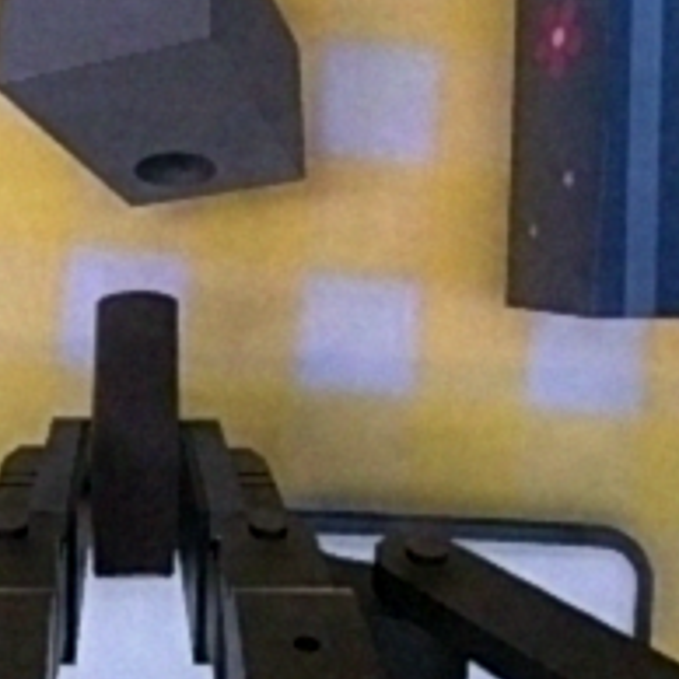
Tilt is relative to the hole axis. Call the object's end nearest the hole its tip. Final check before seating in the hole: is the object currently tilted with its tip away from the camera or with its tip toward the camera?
It is tilted with its tip 4.9° away from the camera.
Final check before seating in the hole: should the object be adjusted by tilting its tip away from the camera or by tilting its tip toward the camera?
It should be adjusted by tilting its tip 4.9° toward the camera.
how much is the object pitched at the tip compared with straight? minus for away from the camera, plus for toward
-4.9°
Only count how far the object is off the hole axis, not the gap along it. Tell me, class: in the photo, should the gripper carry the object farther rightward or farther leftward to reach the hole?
It should carry it farther rightward.
